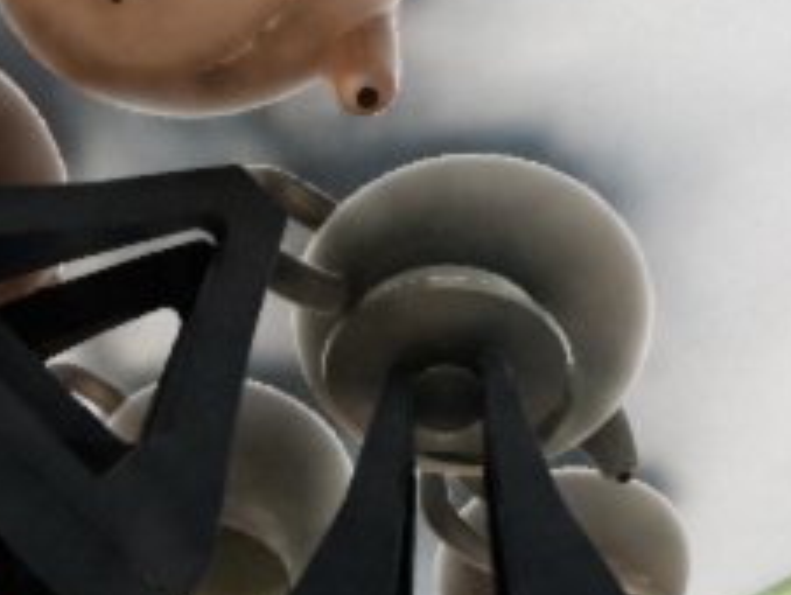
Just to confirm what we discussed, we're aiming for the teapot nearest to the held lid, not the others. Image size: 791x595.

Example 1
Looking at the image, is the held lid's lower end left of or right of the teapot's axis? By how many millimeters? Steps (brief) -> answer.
Leading end at (446, 336), teapot at (474, 400)
Gap along the axis ≈ 3.1 mm
Pushed straight in, it lands at (446, 326)
Its miss has a component of 25.8 px left
Scale that way ≈ 5.05 px/mm
Offset = 25.8 / 5.05 = 5.1 mm
So: left, 5.1 mm
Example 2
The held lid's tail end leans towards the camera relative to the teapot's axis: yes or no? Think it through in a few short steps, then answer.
If it were straight, the held lid would be seen about 41° from end-on
It's seen about 46° from end-on
Its tail end leans 46 - 41 = 5° away from the camera, so its leading end points towards the camera
So: no
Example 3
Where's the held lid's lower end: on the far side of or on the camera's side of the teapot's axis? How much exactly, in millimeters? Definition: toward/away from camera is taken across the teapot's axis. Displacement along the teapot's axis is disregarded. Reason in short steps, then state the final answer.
Leading end at (446, 336), teapot at (474, 400)
Gap along the axis ≈ 3.1 mm
Pushed straight in, it lands at (446, 326)
Its miss has a component of 74.7 px towards the camera
Scale that way ≈ 3.73 px/mm
Offset = 74.7 / 3.73 = 20.0 mm
So: camera's side, 20.0 mm
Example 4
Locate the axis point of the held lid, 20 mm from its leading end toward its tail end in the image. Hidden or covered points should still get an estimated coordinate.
(447, 420)
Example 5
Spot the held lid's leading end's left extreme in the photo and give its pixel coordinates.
(350, 339)
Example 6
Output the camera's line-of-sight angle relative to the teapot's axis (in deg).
45°
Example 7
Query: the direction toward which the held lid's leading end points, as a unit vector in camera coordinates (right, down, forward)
[-0.03, -0.76, 0.65]
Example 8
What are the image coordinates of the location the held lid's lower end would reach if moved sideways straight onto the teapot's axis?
(474, 411)
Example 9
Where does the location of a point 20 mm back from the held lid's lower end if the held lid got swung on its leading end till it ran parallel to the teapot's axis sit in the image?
(446, 413)
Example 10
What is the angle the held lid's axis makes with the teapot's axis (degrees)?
5°
